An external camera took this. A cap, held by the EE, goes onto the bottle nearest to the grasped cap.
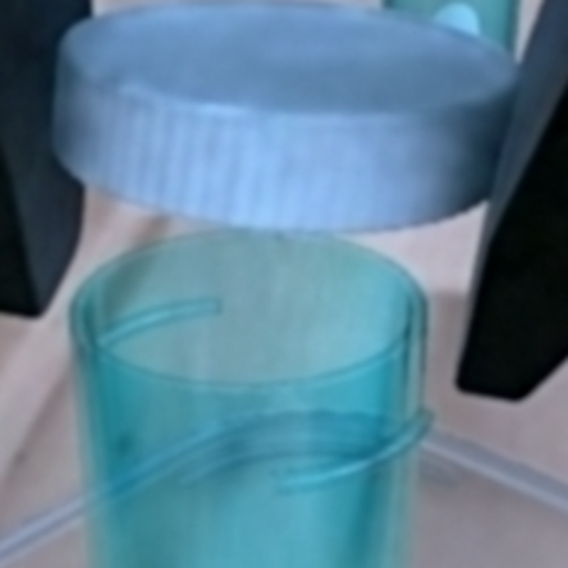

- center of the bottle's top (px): (242, 301)
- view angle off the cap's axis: 71°
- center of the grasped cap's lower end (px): (269, 154)
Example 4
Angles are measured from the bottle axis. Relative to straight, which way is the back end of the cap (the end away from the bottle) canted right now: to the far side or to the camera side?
Far side
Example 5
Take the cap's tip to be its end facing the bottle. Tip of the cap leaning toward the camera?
Yes
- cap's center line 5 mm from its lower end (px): (280, 74)
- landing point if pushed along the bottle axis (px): (269, 315)
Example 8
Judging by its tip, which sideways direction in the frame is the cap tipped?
Left
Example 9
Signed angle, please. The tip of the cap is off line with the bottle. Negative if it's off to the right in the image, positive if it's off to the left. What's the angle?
7°
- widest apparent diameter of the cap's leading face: 452 px
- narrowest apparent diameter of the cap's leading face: 143 px
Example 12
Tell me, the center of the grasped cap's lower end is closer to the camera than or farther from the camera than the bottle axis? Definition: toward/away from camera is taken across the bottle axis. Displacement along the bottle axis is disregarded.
closer
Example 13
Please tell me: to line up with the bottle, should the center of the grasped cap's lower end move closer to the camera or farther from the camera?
farther
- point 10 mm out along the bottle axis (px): (240, 160)
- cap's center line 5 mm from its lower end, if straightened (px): (269, 75)
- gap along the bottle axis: 11 mm
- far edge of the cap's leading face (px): (266, 91)
